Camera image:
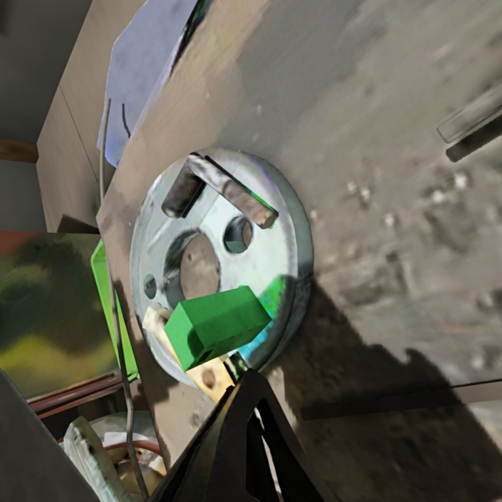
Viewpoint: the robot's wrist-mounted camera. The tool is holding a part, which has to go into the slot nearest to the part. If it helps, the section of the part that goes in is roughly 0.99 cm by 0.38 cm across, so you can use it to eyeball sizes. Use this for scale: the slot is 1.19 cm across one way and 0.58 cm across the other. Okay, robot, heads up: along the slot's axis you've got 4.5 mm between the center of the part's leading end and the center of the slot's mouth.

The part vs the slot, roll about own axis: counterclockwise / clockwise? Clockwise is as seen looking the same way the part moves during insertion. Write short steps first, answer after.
Across its leading end, its midline runs from (223, 362) to (237, 351)
Matched to the slot, that would run from (226, 361) to (234, 352)
So it's rolled about 28° clockwise
Final answer: Clockwise
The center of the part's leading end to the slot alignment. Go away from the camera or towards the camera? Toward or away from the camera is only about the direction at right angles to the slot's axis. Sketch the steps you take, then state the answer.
Leading end at (230, 356), slot at (204, 356)
Gap along the axis ≈ 4.5 mm
Pushed straight in, it lands at (225, 349)
Its miss has a component of 5.3 px away from the camera
Scale that way ≈ 0.48 px/mm
Offset = 5.3 / 0.48 = 11.0 mm
Final answer: Towards
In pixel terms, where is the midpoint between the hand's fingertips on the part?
(246, 386)
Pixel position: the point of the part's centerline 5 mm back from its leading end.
(235, 365)
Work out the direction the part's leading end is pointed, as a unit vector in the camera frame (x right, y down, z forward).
[-0.55, -0.72, 0.43]
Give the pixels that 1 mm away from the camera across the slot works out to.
0.5
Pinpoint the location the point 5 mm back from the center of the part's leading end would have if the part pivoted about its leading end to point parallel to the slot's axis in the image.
(235, 365)
